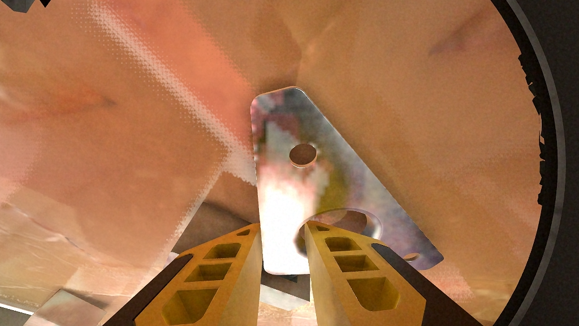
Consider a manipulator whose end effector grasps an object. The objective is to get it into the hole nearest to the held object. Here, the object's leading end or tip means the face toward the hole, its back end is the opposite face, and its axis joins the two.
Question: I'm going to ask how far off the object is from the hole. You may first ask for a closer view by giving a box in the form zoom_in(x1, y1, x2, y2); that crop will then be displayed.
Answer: zoom_in(120, 16, 430, 326)
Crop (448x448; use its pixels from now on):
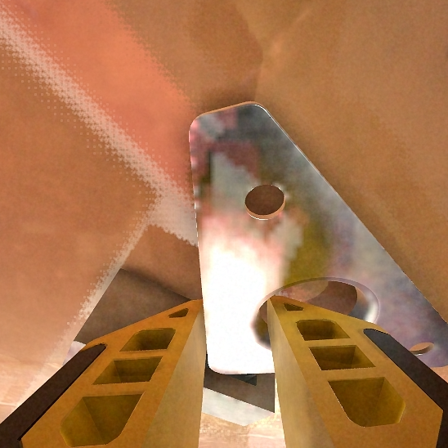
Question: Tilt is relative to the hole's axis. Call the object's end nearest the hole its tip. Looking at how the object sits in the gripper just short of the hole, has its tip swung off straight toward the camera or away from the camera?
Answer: Its tip has swung 15° toward the camera.
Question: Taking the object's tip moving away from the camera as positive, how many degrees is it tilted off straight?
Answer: -15°
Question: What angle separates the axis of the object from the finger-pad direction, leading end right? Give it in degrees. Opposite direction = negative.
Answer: -48
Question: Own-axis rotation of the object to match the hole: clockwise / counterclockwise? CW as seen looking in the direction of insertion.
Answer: clockwise
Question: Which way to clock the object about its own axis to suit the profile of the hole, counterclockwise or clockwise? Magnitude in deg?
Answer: clockwise, 6°
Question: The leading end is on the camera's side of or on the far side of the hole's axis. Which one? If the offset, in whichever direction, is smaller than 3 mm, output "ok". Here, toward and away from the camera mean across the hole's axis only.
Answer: camera's side
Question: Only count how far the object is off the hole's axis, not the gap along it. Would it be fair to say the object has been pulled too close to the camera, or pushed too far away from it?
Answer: pulled
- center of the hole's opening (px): [222, 367]
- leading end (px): [215, 369]
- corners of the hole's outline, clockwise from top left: [186, 347], [257, 375], [256, 386], [183, 358]
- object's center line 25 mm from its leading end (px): [262, 345]
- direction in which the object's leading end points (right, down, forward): [-0.73, 0.58, 0.36]
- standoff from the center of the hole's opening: 3 mm
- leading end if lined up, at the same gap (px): [225, 364]
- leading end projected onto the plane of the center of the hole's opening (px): [211, 372]
